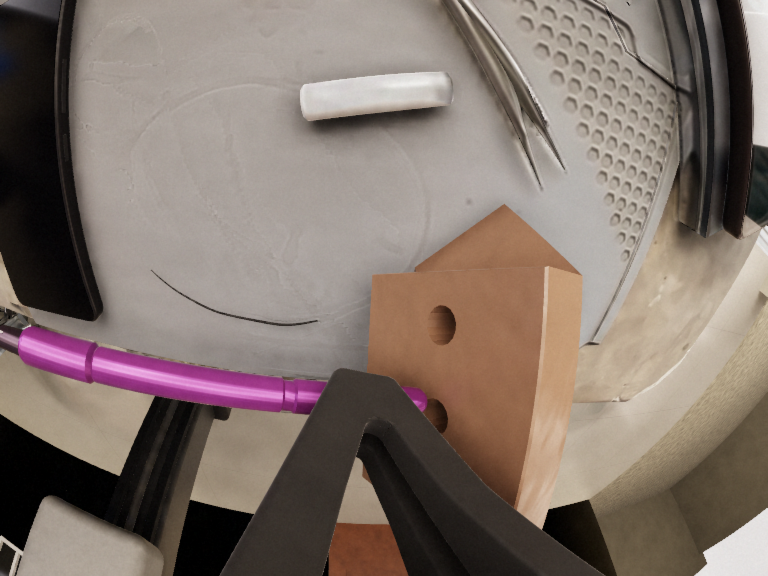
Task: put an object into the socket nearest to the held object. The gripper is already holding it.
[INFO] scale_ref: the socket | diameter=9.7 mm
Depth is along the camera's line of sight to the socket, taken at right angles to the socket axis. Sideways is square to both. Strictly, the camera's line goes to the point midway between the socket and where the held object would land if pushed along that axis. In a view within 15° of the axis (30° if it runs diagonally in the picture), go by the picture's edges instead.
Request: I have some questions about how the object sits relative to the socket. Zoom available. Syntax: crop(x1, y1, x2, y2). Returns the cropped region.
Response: crop(350, 350, 490, 490)
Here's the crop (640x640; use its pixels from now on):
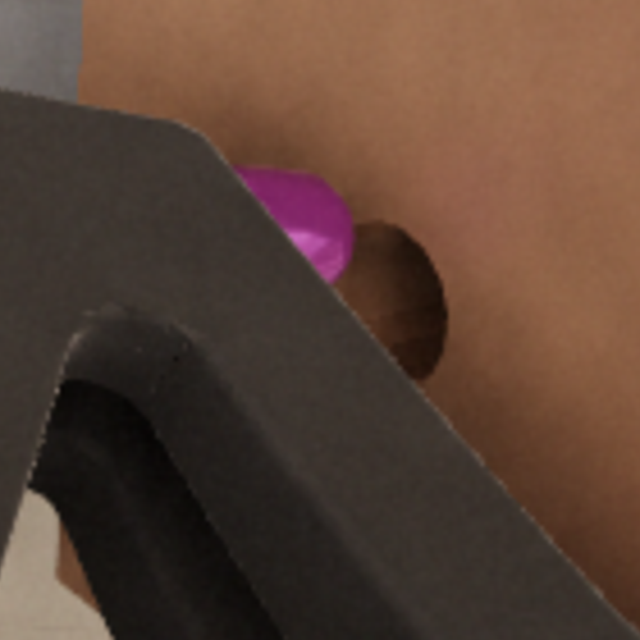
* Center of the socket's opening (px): [383, 306]
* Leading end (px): [327, 237]
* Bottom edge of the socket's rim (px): [402, 391]
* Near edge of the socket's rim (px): [445, 293]
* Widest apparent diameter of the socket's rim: 172 px
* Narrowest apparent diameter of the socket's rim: 119 px
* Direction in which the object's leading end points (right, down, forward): [0.89, 0.17, 0.42]
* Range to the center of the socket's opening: 8.6 cm
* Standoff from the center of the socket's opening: 2.9 mm
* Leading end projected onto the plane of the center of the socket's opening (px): [366, 228]
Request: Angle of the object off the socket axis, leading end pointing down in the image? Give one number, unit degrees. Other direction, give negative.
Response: 10
